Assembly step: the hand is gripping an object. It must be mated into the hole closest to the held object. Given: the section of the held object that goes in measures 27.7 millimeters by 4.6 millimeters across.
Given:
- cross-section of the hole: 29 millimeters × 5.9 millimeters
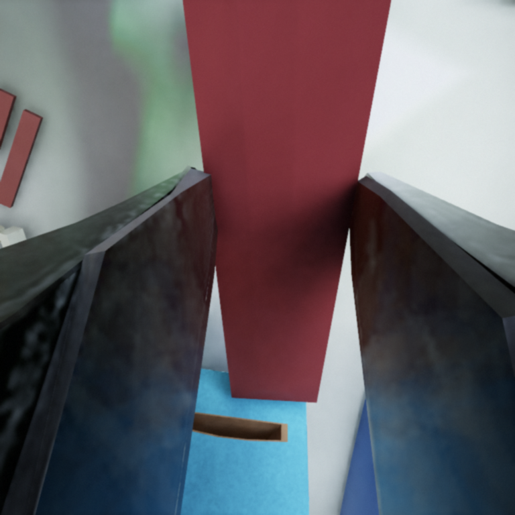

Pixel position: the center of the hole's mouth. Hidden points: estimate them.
(237,428)
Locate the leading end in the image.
(274,394)
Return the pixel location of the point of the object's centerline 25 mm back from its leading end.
(274,353)
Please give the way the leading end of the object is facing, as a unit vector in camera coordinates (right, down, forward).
[0.02, 0.70, 0.72]
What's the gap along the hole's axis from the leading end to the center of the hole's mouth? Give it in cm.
0.57 cm
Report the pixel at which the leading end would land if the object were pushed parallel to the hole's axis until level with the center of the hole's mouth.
(269,401)
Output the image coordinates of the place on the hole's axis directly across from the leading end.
(241,422)
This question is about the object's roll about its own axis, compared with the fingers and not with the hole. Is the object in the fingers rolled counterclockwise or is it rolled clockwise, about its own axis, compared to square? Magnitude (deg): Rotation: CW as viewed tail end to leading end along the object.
2° clockwise
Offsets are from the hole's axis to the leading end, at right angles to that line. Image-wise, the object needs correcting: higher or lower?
Lower
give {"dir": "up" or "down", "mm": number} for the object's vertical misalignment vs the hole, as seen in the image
{"dir": "up", "mm": 9.7}
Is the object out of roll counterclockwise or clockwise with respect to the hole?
clockwise
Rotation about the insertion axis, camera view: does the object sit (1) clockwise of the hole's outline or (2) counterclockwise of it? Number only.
1
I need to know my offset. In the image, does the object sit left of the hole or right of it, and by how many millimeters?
Right of it, 10.8 mm
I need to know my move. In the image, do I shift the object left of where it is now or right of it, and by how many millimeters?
Left of it, 10.8 mm
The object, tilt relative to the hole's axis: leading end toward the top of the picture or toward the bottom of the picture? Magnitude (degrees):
6° down
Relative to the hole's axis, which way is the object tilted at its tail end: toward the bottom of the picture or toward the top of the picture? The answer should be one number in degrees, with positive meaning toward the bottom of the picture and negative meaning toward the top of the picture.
-6
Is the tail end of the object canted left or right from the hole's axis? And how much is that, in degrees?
15° left
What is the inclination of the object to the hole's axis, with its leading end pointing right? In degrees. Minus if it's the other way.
15
